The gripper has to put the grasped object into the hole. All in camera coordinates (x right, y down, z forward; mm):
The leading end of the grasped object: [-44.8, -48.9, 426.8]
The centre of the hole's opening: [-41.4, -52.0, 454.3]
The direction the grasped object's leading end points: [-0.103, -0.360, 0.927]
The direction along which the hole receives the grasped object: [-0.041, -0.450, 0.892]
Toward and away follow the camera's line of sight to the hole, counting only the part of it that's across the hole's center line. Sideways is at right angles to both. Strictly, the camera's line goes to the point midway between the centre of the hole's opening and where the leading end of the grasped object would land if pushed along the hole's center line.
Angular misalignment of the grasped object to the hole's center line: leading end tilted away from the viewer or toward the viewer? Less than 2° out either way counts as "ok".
Away

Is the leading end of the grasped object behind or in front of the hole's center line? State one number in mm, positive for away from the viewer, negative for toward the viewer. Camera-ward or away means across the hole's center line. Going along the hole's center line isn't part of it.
-8.8

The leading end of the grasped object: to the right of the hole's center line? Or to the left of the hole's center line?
Left

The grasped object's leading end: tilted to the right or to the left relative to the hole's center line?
Left
